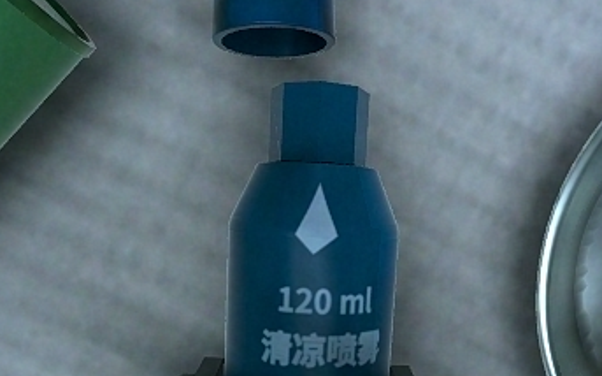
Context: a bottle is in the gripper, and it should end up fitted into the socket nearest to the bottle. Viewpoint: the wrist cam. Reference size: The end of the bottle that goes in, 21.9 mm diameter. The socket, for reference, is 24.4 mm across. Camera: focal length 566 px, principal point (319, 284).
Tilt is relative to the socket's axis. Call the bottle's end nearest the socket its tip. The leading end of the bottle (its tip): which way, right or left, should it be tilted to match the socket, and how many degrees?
Left, 3°

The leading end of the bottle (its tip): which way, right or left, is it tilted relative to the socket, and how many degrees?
Right, 3°

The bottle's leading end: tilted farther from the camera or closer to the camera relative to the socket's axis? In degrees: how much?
0°
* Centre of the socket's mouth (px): (274, 43)
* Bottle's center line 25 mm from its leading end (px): (315, 196)
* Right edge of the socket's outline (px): (326, 43)
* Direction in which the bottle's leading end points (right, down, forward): [0.05, -0.99, -0.14]
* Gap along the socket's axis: 11.0 mm
